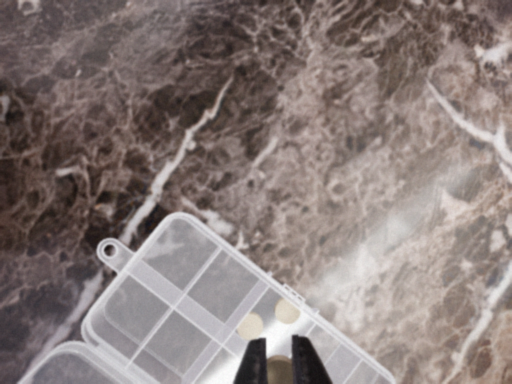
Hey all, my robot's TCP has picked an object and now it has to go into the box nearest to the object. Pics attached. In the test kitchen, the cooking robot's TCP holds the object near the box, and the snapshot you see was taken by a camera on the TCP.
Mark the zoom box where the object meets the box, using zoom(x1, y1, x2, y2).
zoom(180, 194, 370, 384)
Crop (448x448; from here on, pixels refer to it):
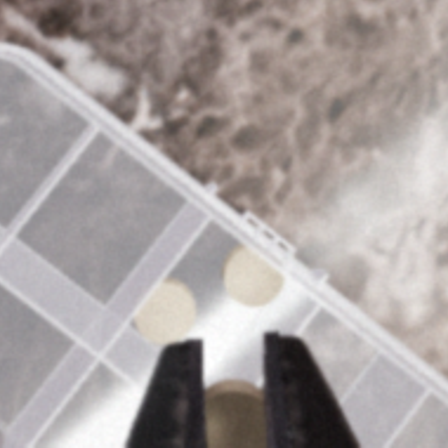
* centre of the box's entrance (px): (211, 330)
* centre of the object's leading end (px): (233, 415)
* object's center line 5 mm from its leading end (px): (234, 439)
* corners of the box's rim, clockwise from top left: (211, 218), (318, 303), (211, 441), (102, 357)
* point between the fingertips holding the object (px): (231, 376)
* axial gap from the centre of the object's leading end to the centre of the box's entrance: 2.52 cm
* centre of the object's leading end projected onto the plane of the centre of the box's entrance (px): (214, 329)
